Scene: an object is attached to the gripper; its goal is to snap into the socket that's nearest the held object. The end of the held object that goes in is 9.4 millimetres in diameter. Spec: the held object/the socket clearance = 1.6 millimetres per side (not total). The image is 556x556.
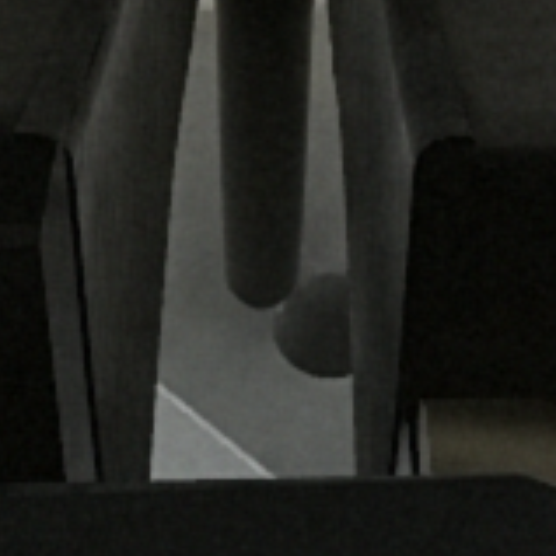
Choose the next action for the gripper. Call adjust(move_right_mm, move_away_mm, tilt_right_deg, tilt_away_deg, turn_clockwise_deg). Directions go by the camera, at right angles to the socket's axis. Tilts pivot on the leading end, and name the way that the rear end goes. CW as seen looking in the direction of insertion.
adjust(7.2, -1.3, 0, 0, 0)
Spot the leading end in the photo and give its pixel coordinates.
(262, 292)
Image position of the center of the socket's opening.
(329, 317)
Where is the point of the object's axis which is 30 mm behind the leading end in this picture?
(263, 83)
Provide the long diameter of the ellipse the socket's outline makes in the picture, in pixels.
119 px
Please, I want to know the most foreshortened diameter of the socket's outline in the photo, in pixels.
117 px
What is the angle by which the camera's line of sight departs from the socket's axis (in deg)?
34 deg
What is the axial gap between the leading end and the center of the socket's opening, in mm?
1.9 mm
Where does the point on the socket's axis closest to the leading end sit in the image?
(329, 304)
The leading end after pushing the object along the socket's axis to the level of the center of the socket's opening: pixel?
(262, 304)
